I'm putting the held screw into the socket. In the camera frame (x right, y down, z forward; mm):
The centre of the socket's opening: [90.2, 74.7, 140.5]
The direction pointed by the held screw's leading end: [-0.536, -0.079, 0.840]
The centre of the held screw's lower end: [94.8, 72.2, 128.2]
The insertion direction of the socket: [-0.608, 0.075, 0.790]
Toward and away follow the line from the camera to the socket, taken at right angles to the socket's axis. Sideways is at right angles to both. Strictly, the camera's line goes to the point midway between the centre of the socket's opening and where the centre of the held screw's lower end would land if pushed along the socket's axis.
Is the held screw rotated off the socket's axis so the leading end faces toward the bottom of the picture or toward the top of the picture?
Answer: up

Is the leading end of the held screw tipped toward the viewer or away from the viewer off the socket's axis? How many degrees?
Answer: away, 1°

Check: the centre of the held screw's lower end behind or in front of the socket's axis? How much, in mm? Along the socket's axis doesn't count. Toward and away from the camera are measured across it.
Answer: in front, 4 mm
